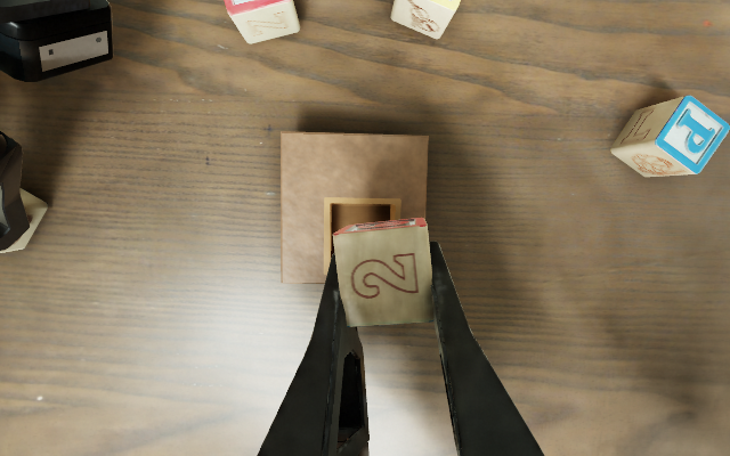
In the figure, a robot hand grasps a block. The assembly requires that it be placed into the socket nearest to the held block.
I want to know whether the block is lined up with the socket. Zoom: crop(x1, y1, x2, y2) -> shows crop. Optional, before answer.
crop(320, 170, 500, 350)
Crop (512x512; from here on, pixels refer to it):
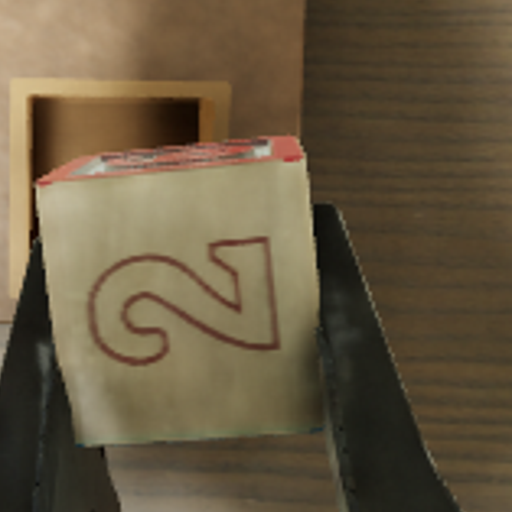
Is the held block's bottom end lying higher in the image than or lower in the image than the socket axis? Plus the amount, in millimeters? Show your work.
Leading end at [196, 253], socket at [119, 190]
Gap along the axis ≈ 33.2 mm
Pushed straight in, it lands at [172, 218]
Its miss has a component of 28.4 px down in the image
Scale that way ≈ 5.81 px/mm
Offset = 28.4 / 5.81 = 4.9 mm
Answer: 4.9 mm lower
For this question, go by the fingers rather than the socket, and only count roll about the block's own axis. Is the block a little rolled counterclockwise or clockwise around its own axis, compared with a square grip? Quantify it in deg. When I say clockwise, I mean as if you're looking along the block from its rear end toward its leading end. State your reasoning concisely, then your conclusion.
Across its leading end, its midline runs from [93, 262] to [303, 244]
Square in the fingers, that would run from [93, 265] to [303, 241]
So it's rolled about 2° clockwise
Answer: 2° clockwise
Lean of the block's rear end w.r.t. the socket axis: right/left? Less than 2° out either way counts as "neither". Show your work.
Leading end at [196, 253]
30 mm back along its center line: [180, 307]
If it were straight, that would be at [231, 303]
The difference has a component of 50.3 px left
At about 9.26 px/mm, that's 50.3 / 9.26 = 5.4 mm
Its rear end leans asin(5.4 / 30) = 10° that way, so its leading end points right
Answer: Left
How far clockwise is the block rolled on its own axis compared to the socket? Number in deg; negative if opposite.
-8
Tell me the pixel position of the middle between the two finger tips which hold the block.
[188, 230]
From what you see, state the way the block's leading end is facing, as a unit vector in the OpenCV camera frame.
[0.13, -0.11, 0.99]
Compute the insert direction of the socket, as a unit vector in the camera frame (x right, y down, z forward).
[-0.05, -0.09, 0.99]
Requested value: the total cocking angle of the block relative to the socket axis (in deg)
10
